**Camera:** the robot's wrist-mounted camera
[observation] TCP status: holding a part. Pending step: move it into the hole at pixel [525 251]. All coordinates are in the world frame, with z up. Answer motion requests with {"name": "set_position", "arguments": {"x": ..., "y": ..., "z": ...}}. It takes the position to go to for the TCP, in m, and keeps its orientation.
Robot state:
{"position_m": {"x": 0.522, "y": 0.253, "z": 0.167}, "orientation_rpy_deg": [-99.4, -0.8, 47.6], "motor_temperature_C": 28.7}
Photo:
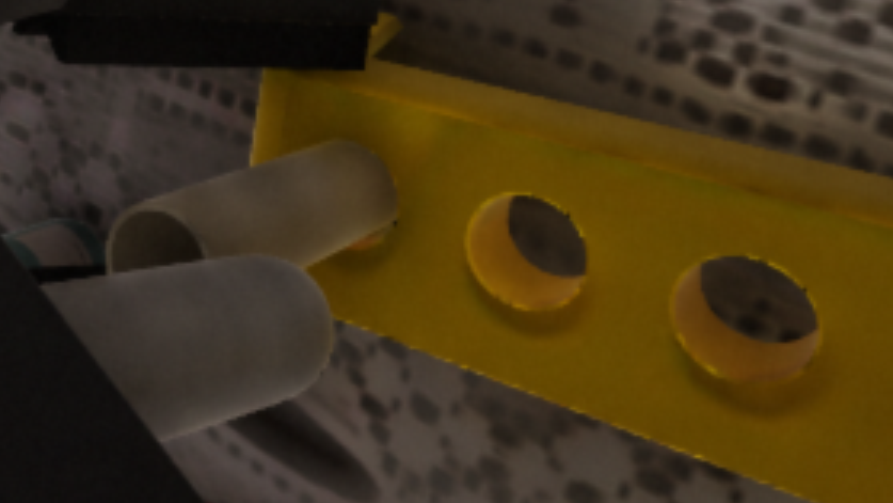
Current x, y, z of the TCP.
{"x": 0.522, "y": 0.253, "z": 0.167}
